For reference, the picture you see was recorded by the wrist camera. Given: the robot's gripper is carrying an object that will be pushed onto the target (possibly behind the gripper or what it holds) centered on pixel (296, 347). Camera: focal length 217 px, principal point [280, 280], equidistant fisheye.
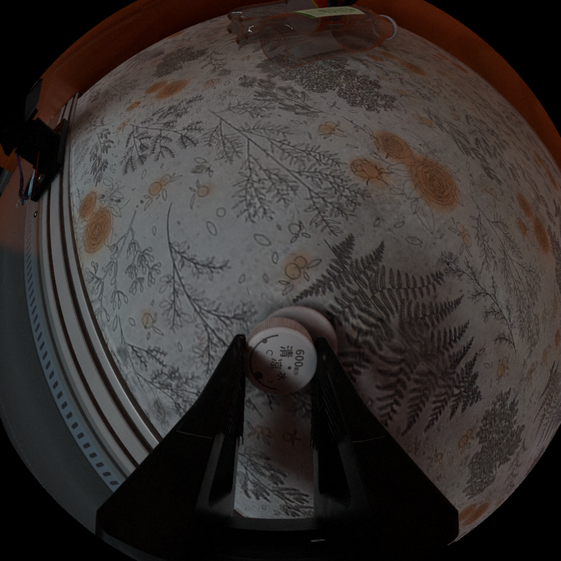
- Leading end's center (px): [279, 350]
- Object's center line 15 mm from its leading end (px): [280, 363]
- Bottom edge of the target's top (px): [295, 387]
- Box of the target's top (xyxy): [254, 305, 337, 387]
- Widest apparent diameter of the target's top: 84 px
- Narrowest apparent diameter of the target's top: 81 px
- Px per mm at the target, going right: 2.2
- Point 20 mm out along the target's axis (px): [296, 356]
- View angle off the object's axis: 20°
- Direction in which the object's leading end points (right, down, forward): [-0.02, -0.02, 1.00]
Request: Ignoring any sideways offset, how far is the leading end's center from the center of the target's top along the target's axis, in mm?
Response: Can't tell exactly from nearly end-on: about 2 to 13 mm. A side view would settle it.
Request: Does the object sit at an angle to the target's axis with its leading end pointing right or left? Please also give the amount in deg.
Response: Left, 5°
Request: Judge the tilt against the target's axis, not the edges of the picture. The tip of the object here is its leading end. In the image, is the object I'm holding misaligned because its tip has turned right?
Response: No
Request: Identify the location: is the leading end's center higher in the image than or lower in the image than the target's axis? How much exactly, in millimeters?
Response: Lower, 0.3 mm
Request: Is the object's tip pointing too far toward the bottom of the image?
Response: No
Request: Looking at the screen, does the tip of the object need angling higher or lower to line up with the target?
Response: Lower
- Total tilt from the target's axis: 11°
